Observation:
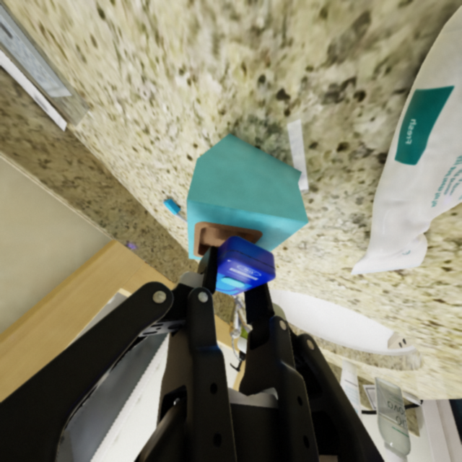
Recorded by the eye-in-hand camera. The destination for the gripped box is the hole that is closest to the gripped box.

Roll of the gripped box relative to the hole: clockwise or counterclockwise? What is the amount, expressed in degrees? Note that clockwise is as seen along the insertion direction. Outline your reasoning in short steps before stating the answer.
Across its leading end, its midline runs from (213, 250) to (253, 267)
Matched to the hole, that would run from (211, 254) to (256, 264)
So it's rolled about 17° clockwise
So: 17° clockwise
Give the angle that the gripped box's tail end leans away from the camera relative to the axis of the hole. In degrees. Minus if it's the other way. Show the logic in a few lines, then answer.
If it were straight, the gripped box would be seen about 71° from end-on
It's seen about 59° from end-on
Its tail end leans 71 - 59 = 12° toward the camera, so its leading end points away from the camera
So: -12
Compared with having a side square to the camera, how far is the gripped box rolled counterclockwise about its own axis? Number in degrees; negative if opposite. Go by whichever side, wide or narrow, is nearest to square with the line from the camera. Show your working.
Across its leading end, its midline runs from (213, 250) to (253, 267)
Square to the camera, that would run from (211, 256) to (258, 262)
So it's rolled about 29° clockwise
So: -29
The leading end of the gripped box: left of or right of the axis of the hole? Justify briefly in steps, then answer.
Leading end at (234, 259), hole at (222, 246)
Gap along the axis ≈ 10.9 mm
Pushed straight in, it lands at (235, 247)
Its miss has a component of 12.6 px right
Scale that way ≈ 1.17 px/mm
Offset = 12.6 / 1.17 = 10.8 mm
So: right
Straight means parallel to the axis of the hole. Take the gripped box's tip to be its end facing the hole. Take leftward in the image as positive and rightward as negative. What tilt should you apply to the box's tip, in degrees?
5°
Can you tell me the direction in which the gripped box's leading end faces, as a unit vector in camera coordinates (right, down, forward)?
[0.12, -0.74, 0.66]
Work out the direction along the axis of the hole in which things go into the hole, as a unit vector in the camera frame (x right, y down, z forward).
[0.04, -0.86, 0.50]
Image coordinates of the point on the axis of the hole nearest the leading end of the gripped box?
(221, 258)
